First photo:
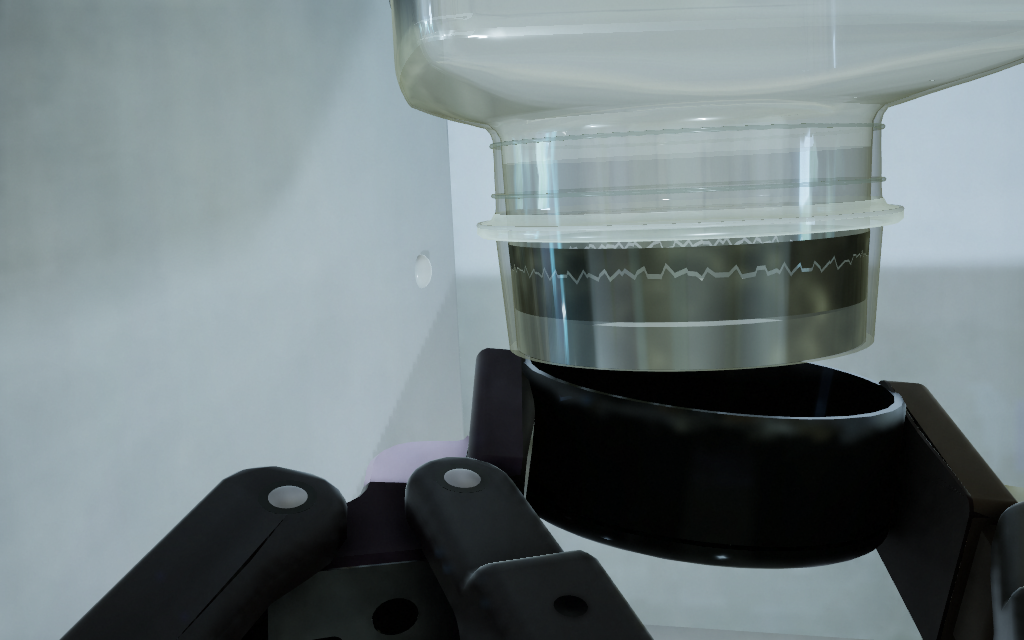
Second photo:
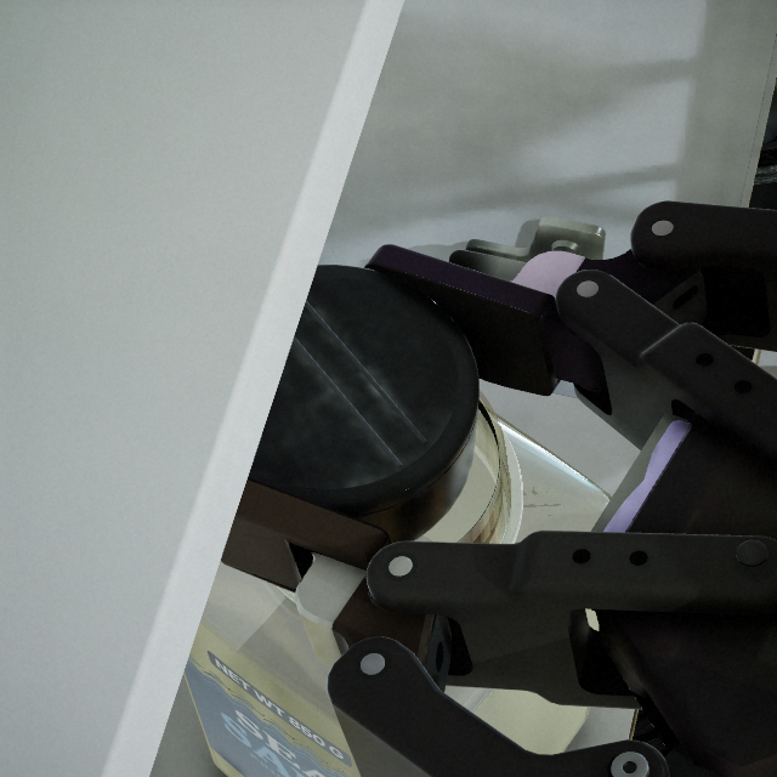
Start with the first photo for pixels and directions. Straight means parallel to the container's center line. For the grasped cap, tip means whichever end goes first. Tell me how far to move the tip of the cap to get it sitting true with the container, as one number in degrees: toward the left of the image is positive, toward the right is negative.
8°
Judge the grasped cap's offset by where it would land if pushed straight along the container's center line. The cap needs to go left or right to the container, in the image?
Left
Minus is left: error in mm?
3 mm
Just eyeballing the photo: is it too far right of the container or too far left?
It's too far right.
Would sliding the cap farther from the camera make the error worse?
Yes
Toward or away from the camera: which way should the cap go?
Toward the camera
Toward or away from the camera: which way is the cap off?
Away from the camera
